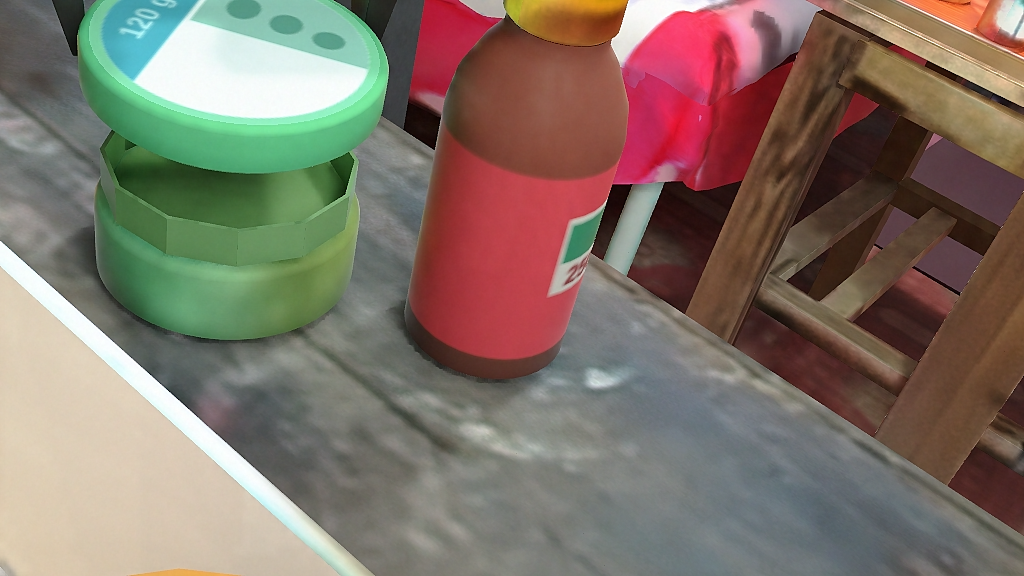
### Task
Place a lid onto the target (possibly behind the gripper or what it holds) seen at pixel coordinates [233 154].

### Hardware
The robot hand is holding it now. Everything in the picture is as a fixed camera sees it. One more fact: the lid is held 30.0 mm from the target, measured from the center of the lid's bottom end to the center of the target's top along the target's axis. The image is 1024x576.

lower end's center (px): (236, 87)
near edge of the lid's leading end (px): (231, 176)
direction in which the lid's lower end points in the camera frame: [-0.23, 0.72, 0.65]
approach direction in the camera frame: [-0.20, 0.76, 0.62]
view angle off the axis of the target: 56°
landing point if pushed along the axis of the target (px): (231, 169)
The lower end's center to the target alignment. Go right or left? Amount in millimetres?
0.4 mm right
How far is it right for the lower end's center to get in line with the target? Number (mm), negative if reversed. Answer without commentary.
+0.4
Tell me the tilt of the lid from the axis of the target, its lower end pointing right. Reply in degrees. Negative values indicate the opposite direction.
-1
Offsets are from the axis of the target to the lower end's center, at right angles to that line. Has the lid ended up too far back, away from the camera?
No
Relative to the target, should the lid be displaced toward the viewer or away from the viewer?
Away from the viewer
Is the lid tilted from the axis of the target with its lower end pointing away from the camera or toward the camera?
away
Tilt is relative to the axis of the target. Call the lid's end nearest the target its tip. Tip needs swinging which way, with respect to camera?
Toward the camera.
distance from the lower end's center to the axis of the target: 8.2 mm
